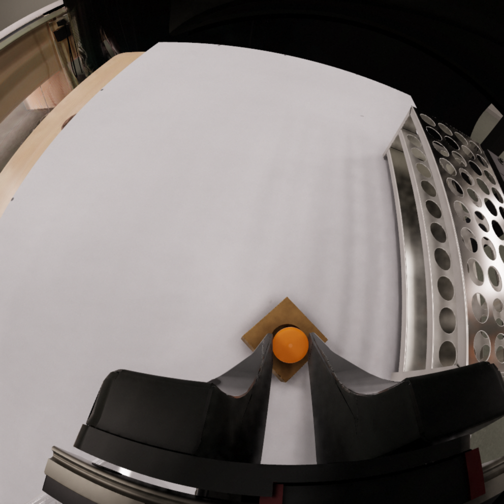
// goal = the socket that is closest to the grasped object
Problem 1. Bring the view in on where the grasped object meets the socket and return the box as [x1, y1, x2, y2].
[240, 300, 340, 400]
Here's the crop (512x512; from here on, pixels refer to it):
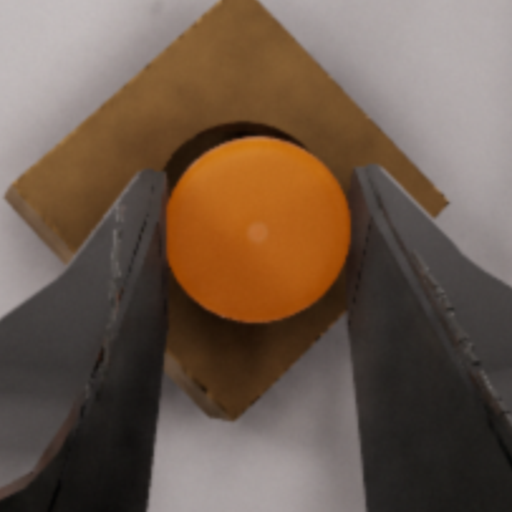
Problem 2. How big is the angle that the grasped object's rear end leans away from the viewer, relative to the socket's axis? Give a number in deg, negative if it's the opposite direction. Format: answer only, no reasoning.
-16
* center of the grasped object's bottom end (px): (255, 224)
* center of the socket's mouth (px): (245, 213)
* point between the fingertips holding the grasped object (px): (257, 156)
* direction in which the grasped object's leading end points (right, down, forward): [0.13, 0.27, 0.95]
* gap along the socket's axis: 4 mm
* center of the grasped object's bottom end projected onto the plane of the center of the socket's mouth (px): (246, 228)
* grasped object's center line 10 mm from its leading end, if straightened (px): (278, 216)
